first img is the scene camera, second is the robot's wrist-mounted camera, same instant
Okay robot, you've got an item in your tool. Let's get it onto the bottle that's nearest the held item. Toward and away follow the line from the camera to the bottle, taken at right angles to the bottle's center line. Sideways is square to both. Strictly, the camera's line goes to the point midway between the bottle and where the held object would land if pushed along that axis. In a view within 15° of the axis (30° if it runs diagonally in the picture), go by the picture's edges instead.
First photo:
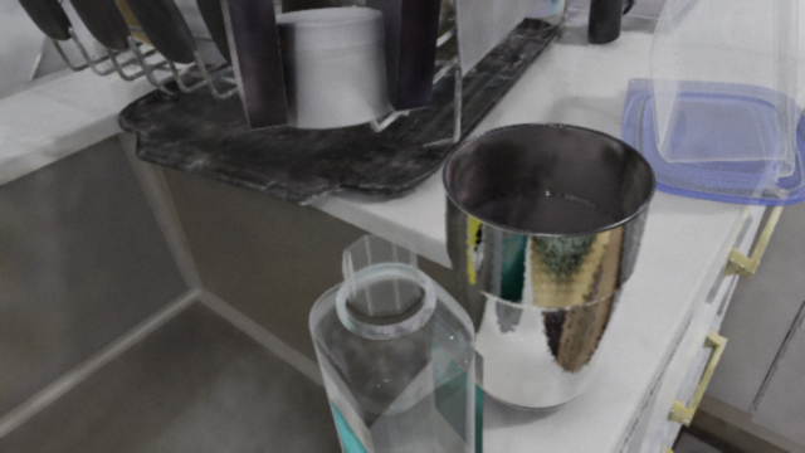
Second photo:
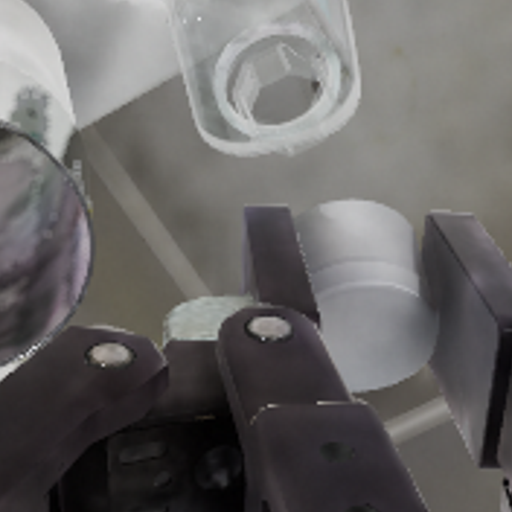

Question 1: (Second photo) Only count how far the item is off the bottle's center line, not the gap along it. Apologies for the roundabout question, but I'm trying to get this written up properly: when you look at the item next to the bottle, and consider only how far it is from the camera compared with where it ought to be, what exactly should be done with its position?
Move it closer to the camera
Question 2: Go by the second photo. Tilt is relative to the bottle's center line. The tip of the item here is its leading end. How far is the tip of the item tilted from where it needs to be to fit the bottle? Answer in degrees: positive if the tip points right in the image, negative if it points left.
+8°
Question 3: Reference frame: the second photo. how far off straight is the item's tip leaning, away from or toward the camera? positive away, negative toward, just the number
-7°
